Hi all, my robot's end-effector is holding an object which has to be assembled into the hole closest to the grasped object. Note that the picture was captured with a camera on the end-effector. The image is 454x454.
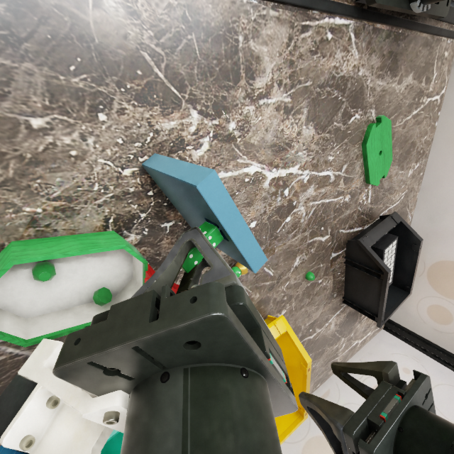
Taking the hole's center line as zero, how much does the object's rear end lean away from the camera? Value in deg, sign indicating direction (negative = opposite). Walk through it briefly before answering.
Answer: If it were straight, the object would be seen about 78° from end-on
It's seen about 72° from end-on
Its rear end leans 78 - 72 = 6° closer to the camera, so its leading end points farther from the camera
Answer: -6
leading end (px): (214, 229)
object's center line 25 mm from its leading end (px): (190, 253)
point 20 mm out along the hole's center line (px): (196, 248)
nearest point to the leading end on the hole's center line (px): (214, 230)
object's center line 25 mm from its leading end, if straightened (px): (190, 254)
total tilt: 6°
